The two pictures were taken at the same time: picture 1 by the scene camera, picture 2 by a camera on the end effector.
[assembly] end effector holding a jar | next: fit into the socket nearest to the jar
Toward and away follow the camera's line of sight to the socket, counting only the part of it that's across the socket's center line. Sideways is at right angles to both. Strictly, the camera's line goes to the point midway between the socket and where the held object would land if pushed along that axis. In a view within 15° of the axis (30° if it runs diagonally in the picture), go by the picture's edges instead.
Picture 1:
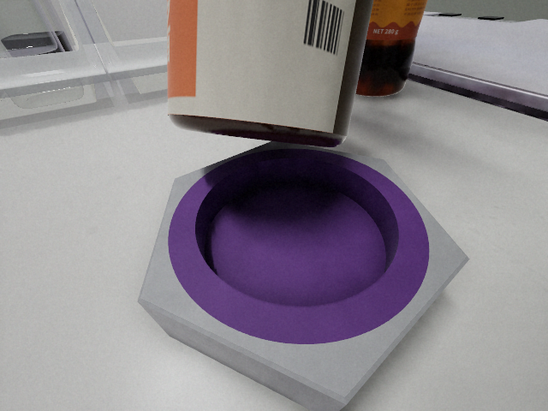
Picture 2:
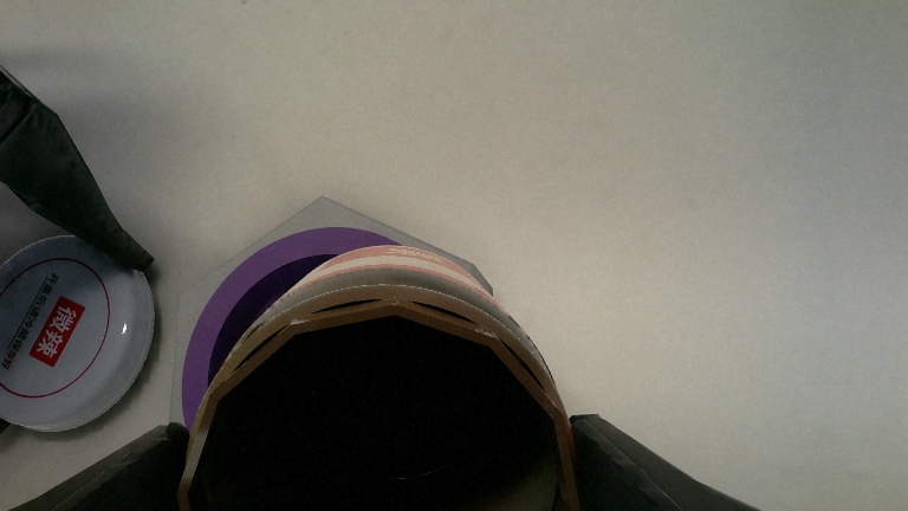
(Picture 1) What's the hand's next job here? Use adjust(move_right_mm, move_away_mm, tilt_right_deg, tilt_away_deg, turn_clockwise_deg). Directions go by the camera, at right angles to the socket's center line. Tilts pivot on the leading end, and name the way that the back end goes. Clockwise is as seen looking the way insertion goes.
adjust(11.9, -23.0, -8, -27, 0)

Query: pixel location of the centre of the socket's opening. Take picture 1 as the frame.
[294, 210]

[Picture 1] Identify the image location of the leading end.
[259, 138]

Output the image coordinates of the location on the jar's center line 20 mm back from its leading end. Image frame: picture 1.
[264, 79]

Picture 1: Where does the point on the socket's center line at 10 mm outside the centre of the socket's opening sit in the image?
[295, 187]

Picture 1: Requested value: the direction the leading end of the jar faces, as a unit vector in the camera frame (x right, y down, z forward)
[-0.11, 0.96, 0.27]

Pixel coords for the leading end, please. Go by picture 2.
[389, 368]

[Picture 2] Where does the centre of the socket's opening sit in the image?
[317, 369]

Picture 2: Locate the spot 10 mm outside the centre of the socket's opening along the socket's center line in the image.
[302, 362]

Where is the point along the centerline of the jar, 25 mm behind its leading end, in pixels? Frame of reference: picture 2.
[388, 390]

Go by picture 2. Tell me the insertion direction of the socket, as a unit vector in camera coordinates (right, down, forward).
[0.25, 0.30, 0.92]

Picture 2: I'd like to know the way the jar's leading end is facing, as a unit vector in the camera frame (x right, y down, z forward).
[-0.06, -0.07, 1.00]

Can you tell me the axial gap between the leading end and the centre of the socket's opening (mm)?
14.7

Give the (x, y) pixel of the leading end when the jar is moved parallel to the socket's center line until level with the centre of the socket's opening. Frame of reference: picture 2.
[407, 378]

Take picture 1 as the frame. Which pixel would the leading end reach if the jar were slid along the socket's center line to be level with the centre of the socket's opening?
[261, 171]
